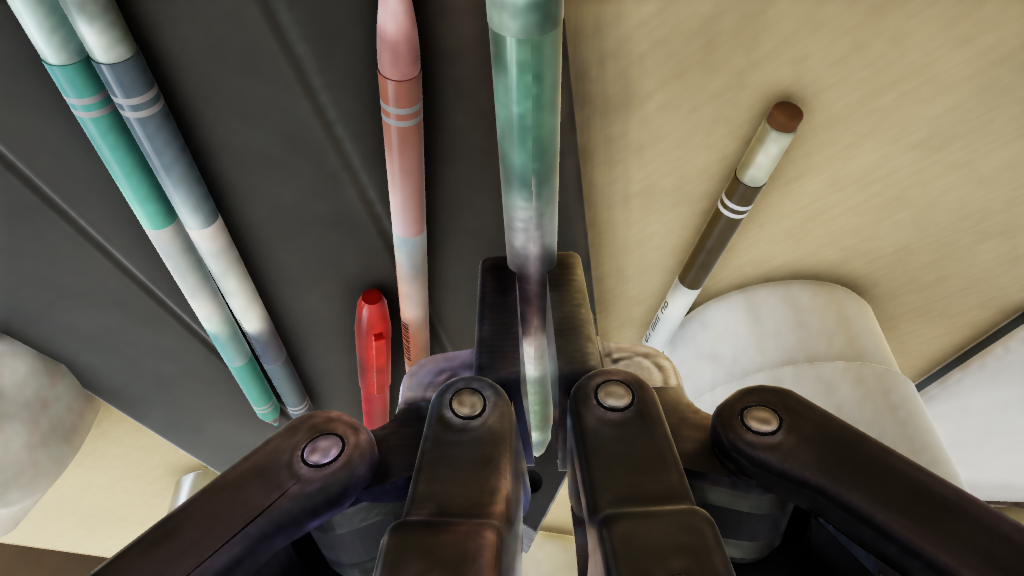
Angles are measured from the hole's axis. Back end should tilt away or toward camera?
away
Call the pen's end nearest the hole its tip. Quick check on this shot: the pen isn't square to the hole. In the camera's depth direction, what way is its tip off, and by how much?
Away from the camera, 2.6°
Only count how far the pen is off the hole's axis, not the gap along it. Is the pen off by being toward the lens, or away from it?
Away from the lens, 2.6 mm.
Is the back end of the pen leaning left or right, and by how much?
Left, 6.7°
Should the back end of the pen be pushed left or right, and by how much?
Right, 6.7°
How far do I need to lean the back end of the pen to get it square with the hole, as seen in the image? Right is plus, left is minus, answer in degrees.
6.7°
